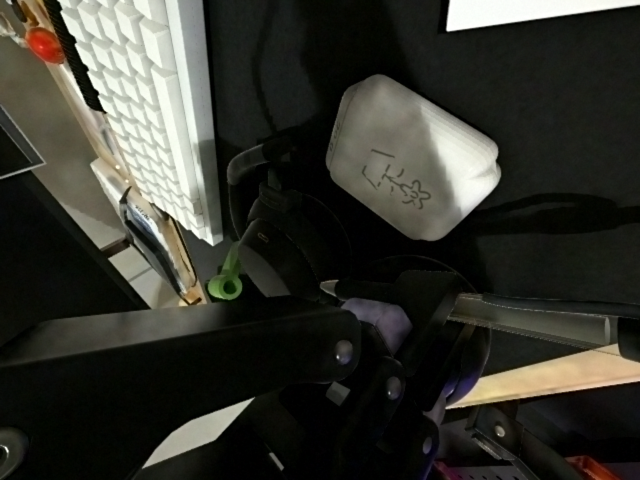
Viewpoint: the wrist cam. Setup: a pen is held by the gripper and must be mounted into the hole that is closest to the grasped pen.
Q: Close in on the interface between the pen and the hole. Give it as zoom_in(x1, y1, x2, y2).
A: zoom_in(170, 150, 390, 370)
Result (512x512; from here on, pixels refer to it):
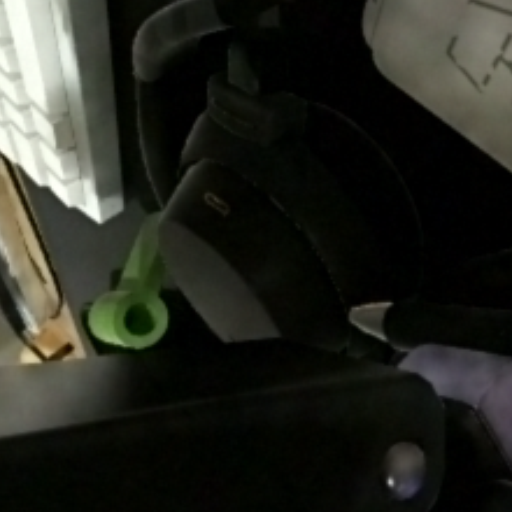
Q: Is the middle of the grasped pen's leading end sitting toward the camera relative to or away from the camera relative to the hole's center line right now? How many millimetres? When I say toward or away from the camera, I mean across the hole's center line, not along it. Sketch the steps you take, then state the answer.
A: Leading end at (354, 315), hole at (141, 319)
Gap along the axis ≈ 155.0 mm
Pushed straight in, it lands at (143, 304)
Its miss has a component of 0.6 px away from the camera
Scale that way ≈ 2.24 px/mm
Offset = 0.6 / 2.24 = 0.3 mm
So: away, 0.3 mm
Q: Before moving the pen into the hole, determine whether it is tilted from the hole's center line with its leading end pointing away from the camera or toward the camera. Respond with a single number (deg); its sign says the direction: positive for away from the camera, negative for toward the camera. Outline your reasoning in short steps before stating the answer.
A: Leading end at (354, 315)
30 mm back along its center line: (441, 329)
If it were straight, that would be at (442, 320)
The difference has a component of 0.9 px toward the camera
At about 3.47 px/mm, that's 0.9 / 3.47 = 0.3 mm
Its rear end leans asin(0.3 / 30) = 1° that way, so its leading end points away from the camera
So: 1
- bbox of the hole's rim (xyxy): [123, 302, 157, 336]
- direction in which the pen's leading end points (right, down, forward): [-0.58, 0.04, 0.81]
